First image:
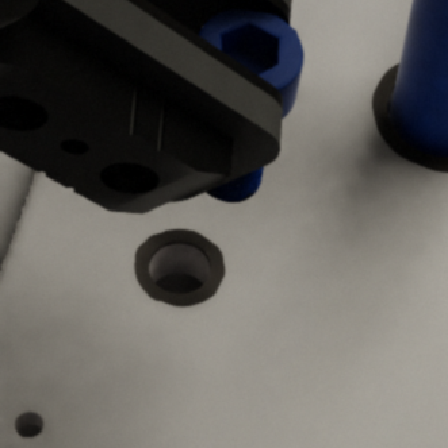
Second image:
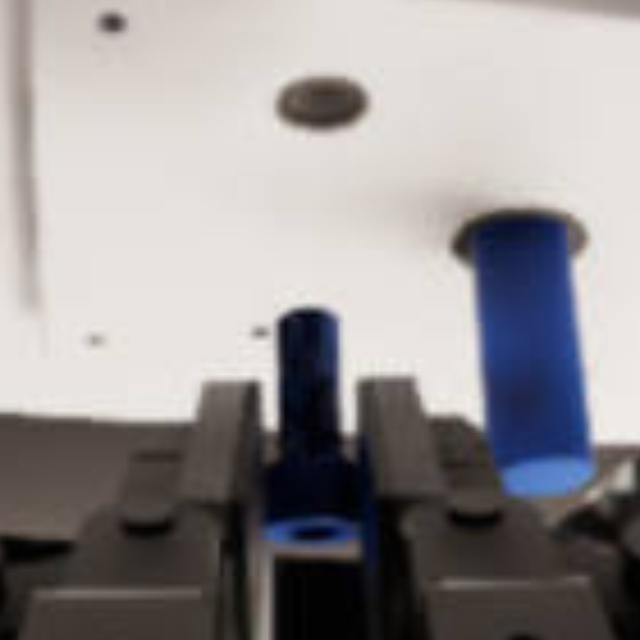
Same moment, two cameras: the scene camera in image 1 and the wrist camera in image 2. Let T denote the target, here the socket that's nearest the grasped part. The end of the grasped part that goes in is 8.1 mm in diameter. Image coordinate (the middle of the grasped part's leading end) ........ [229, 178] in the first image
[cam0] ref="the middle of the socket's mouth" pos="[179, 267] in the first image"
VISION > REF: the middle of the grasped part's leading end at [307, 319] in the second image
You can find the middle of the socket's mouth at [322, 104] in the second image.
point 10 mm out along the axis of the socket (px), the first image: [180, 232]
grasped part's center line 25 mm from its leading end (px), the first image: [247, 66]
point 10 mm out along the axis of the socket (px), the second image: [324, 165]
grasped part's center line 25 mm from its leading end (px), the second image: [312, 506]
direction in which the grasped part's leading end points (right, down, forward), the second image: [-0.01, -0.90, 0.44]
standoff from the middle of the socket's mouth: 29.5 mm
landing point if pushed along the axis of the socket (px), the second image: [305, 131]
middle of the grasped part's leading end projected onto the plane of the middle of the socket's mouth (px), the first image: [221, 285]

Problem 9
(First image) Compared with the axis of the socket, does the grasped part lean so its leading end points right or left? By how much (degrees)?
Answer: left, 3°

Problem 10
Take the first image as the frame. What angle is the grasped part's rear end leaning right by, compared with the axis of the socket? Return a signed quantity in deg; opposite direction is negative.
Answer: 3

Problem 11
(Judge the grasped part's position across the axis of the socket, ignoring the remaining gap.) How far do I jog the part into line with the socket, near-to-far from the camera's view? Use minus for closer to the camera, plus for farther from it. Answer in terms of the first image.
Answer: +2.7 mm

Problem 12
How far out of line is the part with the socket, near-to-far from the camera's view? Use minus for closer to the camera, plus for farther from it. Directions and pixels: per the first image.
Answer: -2.7 mm

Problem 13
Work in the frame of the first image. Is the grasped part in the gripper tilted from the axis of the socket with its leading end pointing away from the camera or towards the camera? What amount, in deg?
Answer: towards, 1°

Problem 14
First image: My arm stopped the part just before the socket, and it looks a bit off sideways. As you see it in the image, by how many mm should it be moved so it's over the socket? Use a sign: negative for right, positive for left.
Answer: +6.0 mm

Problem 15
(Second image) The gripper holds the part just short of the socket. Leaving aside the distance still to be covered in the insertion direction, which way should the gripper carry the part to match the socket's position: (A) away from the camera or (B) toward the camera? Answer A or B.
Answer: B

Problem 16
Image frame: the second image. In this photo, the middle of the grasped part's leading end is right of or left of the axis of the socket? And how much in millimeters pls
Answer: left, 2.5 mm

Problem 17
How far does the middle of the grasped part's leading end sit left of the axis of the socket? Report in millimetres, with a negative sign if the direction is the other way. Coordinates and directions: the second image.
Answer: 2.5
